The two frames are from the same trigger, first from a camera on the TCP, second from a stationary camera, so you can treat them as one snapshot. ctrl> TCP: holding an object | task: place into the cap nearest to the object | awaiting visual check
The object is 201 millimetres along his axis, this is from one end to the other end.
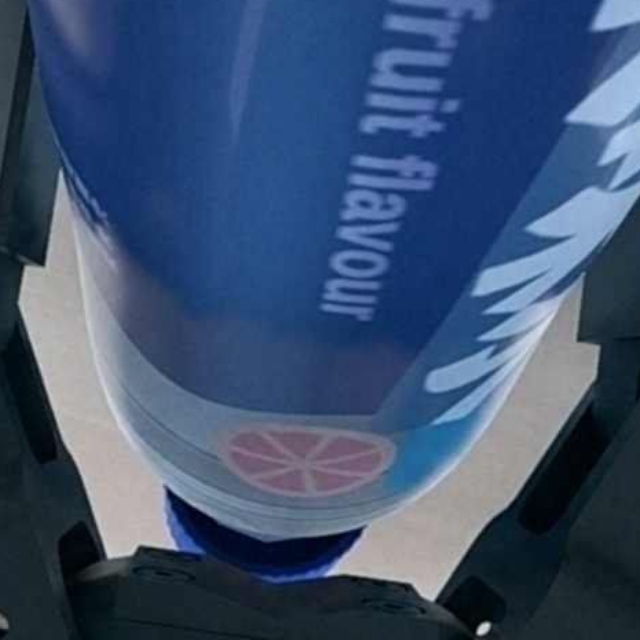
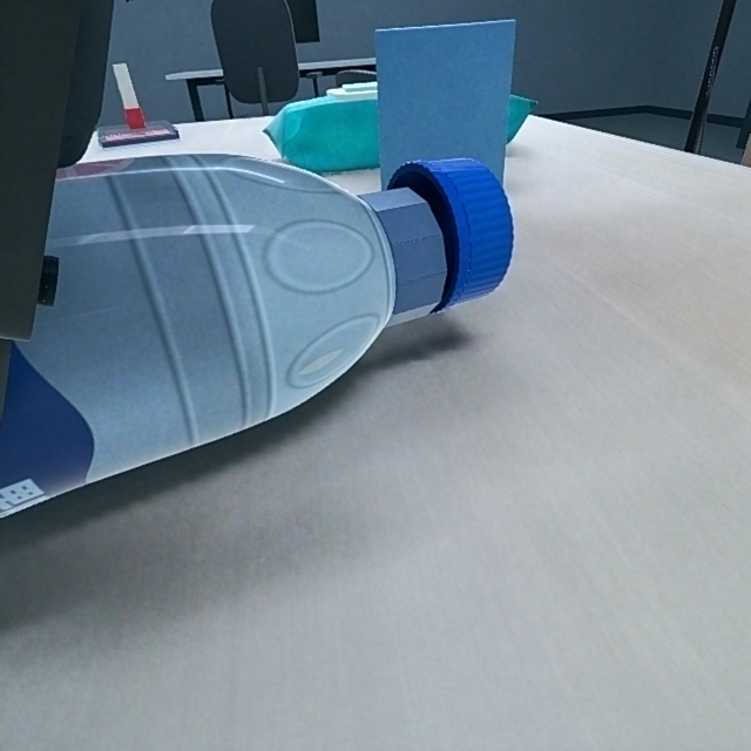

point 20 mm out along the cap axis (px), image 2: [351, 255]
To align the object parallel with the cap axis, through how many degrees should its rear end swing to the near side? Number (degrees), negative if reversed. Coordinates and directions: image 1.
-1
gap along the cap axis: 3 mm
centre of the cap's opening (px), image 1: [271, 470]
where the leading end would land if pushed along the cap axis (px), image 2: [416, 252]
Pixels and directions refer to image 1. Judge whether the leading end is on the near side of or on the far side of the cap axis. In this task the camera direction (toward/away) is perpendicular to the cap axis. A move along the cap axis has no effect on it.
far side
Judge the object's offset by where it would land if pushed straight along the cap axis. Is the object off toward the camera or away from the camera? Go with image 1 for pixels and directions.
away from the camera
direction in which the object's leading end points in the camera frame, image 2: [0.86, -0.29, 0.42]
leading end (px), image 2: [408, 254]
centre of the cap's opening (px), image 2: [416, 241]
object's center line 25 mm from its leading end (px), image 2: [327, 272]
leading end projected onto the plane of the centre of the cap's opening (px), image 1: [273, 455]
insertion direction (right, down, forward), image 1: [-0.12, 0.48, 0.87]
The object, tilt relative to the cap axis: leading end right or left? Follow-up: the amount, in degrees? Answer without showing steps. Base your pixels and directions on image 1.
right, 3 degrees
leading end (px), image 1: [275, 450]
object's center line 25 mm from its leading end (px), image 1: [286, 396]
